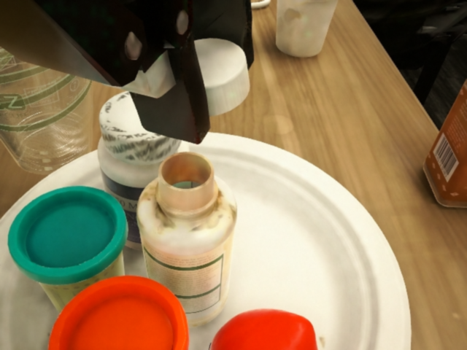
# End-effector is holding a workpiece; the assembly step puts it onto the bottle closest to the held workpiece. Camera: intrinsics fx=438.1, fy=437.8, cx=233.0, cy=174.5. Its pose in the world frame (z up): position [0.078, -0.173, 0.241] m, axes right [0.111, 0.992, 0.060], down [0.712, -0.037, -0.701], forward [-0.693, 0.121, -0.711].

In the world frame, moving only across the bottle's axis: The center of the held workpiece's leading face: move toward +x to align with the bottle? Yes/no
Yes
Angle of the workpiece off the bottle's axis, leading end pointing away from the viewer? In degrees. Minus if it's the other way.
+4
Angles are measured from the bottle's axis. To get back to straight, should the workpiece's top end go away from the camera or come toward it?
Away
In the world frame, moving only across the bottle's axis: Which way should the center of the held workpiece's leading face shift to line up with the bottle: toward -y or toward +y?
-y
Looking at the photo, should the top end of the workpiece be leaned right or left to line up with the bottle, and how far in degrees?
Right, 10°
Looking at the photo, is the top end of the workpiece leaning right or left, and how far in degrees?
Left, 10°
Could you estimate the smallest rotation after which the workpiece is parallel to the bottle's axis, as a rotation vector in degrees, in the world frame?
[-10, -3, 0]
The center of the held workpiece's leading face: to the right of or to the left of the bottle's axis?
Right
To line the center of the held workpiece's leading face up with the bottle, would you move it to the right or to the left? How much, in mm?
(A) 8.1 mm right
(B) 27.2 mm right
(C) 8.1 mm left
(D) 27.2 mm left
C
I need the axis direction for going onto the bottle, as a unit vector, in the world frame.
[0.00, 0.00, -1.00]
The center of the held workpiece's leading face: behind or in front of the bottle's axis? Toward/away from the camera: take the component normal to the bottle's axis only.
Behind
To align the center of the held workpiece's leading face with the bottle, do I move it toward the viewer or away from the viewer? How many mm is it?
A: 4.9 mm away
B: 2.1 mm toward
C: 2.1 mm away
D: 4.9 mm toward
B
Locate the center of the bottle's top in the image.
(186,170)
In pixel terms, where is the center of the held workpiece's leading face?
(209,89)
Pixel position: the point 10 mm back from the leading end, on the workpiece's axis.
(204,64)
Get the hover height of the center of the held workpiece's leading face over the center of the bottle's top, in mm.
35.6
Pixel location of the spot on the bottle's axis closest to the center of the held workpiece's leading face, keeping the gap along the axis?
(184,93)
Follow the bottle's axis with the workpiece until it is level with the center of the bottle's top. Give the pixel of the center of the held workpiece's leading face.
(207,166)
